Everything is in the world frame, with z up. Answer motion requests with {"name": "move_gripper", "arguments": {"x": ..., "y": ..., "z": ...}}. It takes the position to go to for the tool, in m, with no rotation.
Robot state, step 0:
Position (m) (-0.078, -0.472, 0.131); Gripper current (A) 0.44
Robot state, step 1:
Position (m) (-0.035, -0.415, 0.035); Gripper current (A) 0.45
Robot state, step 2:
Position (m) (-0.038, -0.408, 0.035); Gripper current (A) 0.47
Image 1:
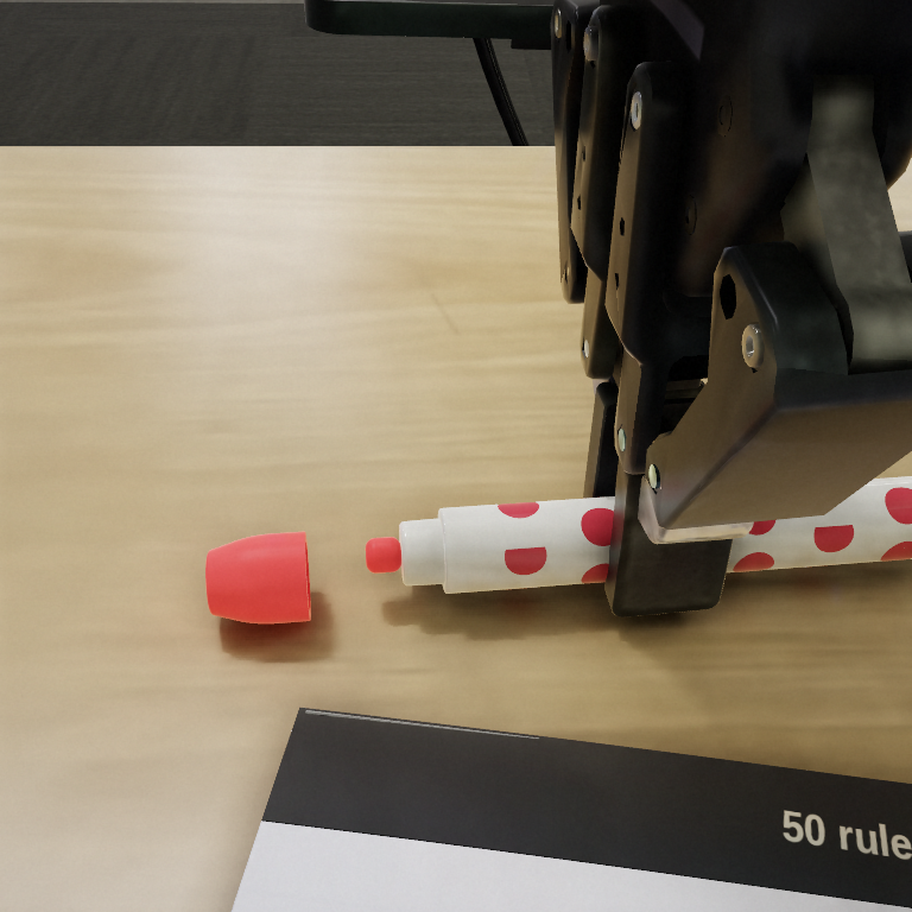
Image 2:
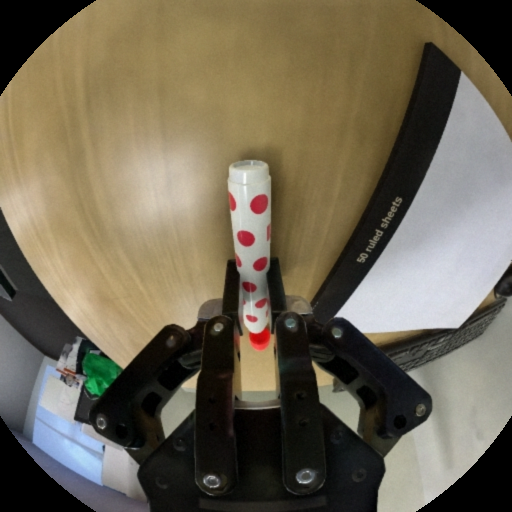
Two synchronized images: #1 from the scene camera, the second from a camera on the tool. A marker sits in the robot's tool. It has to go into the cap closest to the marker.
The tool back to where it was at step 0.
{"name": "move_gripper", "arguments": {"x": -0.078, "y": -0.472, "z": 0.131}}
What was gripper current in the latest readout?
0.47 A
